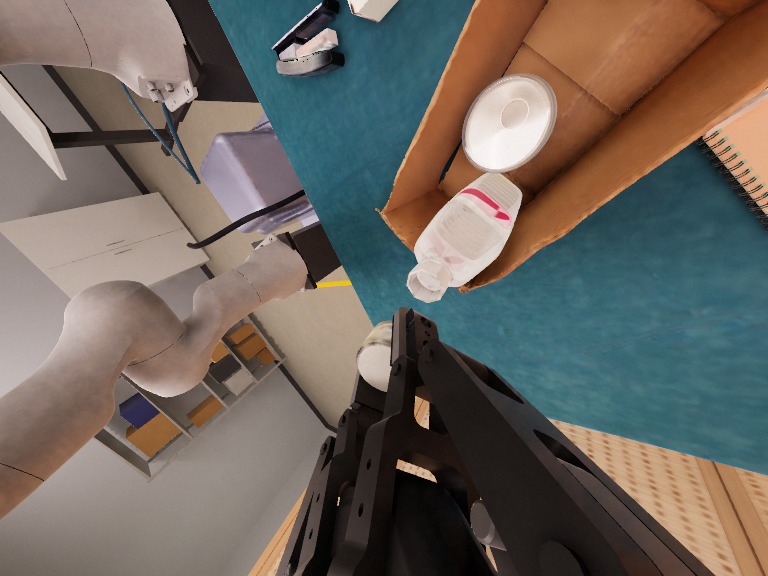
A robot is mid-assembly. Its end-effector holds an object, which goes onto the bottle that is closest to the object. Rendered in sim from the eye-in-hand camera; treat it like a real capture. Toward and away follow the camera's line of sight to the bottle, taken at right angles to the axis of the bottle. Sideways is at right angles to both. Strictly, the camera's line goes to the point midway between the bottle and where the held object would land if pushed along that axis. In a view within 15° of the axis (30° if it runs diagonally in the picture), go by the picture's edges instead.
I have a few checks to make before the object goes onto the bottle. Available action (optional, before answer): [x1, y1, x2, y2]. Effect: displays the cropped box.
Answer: [340, 220, 510, 390]
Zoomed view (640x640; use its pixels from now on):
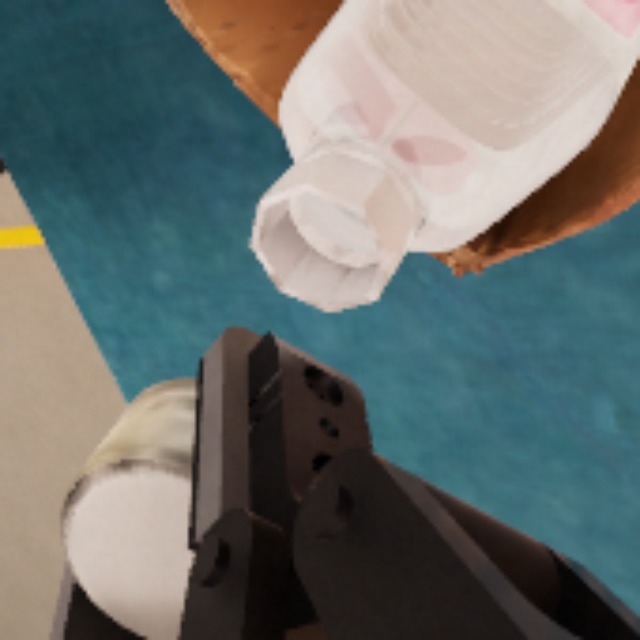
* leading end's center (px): (209, 470)
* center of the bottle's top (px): (316, 250)
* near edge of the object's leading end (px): (261, 399)
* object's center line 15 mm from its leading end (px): (176, 531)
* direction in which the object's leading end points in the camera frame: [0.35, -0.34, 0.87]
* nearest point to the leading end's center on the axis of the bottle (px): (207, 392)
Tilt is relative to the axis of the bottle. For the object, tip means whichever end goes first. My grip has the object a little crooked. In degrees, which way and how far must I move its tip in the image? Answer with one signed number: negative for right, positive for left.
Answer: -3°
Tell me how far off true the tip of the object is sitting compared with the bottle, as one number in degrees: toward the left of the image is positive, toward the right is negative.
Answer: 3°
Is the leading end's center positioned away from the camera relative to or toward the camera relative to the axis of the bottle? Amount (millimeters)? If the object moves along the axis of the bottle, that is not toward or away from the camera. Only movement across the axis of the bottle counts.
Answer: away, 15.5 mm
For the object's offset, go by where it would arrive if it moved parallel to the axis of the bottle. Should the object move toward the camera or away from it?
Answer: toward
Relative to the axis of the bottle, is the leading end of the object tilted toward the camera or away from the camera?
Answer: away
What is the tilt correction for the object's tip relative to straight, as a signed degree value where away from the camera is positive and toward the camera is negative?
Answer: -18°
